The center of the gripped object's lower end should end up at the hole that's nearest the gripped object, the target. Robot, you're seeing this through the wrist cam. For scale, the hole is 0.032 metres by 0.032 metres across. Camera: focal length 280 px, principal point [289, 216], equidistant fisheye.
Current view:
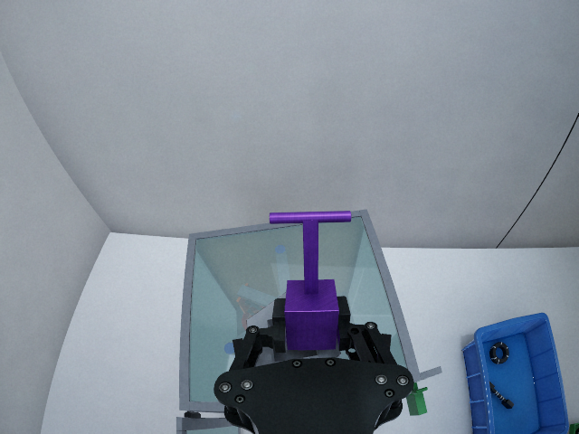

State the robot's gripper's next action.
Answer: Swing the gripped object's back end 5 deg left and 27 deg to the near side, pivoting on its lower end. Roll it 9 deg counterclockwise, as seen from its back end. Shift the gripped object 13.4 mm left and 2.5 mm to the far side. Then push it straight in.
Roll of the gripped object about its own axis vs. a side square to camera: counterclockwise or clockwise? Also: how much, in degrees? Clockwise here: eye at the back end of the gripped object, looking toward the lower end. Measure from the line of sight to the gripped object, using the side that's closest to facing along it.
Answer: counterclockwise, 1 deg
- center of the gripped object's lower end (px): [311, 333]
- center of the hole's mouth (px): [291, 337]
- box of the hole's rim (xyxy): [266, 313, 318, 362]
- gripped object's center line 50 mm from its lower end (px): [311, 272]
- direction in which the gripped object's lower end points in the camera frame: [0.05, 0.92, 0.39]
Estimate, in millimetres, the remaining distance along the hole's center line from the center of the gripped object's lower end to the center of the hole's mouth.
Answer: Unclear from this far: probably 0 to 17 mm. A closer look would help.
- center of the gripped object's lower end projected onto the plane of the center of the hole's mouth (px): [311, 337]
